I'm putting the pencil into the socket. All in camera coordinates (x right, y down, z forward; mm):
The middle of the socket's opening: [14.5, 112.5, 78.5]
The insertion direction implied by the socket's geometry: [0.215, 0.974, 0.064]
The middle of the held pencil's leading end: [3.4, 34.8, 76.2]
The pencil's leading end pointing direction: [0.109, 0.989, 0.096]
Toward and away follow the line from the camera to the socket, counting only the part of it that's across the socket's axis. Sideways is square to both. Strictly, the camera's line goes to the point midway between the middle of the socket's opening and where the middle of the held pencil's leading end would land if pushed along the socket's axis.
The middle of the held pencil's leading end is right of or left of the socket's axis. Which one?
Right
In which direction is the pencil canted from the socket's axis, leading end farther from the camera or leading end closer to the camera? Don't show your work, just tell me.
Farther
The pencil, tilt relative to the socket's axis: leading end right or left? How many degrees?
Left, 6°
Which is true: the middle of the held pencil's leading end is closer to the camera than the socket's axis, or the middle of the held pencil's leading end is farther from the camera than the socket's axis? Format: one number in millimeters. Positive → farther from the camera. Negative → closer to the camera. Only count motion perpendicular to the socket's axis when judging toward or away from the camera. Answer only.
2.1
